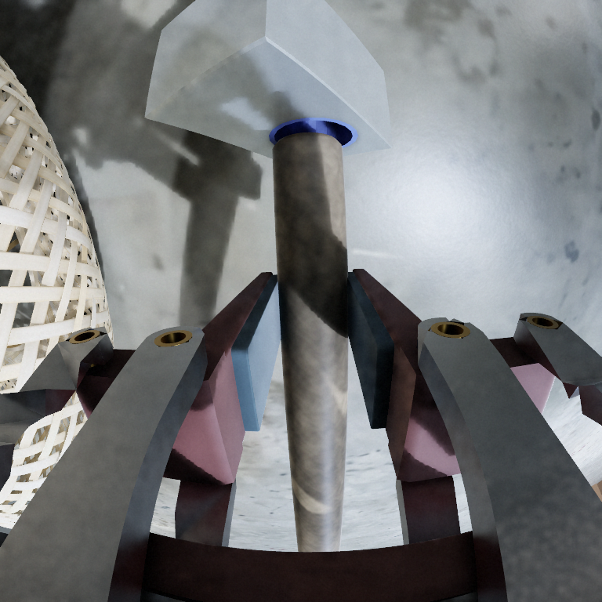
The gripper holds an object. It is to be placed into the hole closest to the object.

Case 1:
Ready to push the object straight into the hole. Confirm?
Not yet. Move the object 2 mm right and 5 mm closer to the camera. Then slide it straight in.

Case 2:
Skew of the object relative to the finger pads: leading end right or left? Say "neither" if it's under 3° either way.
neither

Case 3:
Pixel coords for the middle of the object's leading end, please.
(307, 144)

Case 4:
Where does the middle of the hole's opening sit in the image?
(313, 137)

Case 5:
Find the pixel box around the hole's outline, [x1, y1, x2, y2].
[274, 120, 352, 150]

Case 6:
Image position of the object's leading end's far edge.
(307, 155)

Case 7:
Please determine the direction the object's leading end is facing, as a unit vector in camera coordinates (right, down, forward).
[-0.04, -0.99, -0.13]

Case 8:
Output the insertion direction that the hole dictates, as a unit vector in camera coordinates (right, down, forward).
[-0.02, -0.99, -0.11]

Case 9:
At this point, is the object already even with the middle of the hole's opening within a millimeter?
Yes

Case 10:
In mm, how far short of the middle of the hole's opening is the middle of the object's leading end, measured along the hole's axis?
1 mm

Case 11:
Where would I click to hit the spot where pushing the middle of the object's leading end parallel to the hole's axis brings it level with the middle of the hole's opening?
(307, 142)
